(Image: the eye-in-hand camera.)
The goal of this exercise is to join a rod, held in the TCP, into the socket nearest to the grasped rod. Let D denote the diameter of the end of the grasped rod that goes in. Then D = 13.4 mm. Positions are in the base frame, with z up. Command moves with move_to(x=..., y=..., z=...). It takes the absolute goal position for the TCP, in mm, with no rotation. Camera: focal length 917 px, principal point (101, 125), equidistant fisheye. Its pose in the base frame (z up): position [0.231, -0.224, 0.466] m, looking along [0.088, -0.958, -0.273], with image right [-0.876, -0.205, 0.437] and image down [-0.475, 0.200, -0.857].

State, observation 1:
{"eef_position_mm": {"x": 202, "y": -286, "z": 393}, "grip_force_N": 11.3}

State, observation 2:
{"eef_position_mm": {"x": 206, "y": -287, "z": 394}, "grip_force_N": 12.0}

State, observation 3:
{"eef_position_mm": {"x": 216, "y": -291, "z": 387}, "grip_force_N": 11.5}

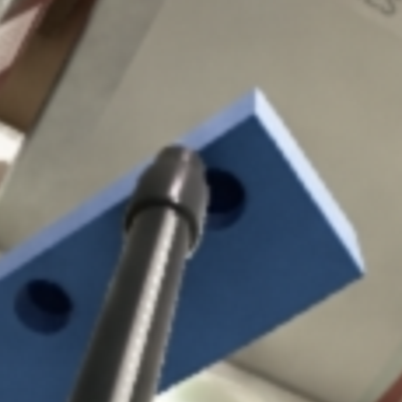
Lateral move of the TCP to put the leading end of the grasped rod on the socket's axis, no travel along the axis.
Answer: move_to(x=204, y=-291, z=383)

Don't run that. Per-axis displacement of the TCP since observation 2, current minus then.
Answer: {"x": 10, "y": -4, "z": -7}
